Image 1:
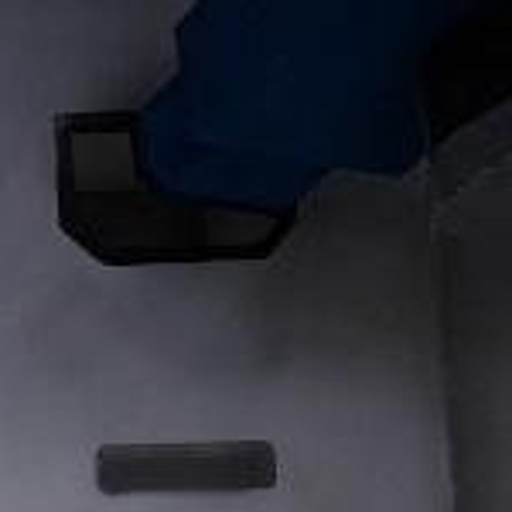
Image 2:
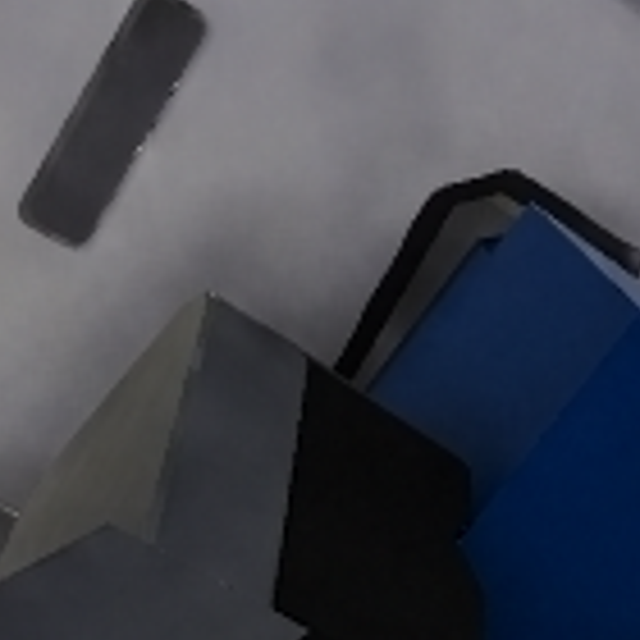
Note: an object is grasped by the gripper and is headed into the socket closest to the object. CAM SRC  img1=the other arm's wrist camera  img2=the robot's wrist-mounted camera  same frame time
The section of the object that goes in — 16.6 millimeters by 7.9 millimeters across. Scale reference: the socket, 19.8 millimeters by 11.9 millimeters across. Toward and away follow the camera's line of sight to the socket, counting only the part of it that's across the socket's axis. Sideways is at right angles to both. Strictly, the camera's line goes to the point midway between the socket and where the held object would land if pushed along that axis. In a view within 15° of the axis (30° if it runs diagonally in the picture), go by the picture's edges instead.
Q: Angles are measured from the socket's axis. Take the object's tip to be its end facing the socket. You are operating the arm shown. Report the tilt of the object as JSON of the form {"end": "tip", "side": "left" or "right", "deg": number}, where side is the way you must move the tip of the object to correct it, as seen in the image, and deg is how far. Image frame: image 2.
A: {"end": "tip", "side": "right", "deg": 3}
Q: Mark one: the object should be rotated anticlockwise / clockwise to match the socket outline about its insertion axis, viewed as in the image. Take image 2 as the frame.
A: anticlockwise
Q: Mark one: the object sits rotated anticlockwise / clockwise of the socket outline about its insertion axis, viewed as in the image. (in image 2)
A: clockwise
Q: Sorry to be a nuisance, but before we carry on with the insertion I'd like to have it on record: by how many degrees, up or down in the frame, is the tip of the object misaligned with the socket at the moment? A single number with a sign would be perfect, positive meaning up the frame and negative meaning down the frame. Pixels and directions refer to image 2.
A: +14°
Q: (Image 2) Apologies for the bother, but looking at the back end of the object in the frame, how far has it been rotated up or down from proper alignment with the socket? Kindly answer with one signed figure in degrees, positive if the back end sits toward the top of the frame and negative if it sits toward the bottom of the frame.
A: -14°
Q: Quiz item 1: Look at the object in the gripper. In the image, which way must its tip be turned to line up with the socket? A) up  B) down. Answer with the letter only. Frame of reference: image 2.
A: B
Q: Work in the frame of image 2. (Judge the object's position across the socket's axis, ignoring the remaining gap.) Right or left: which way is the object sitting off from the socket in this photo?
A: left
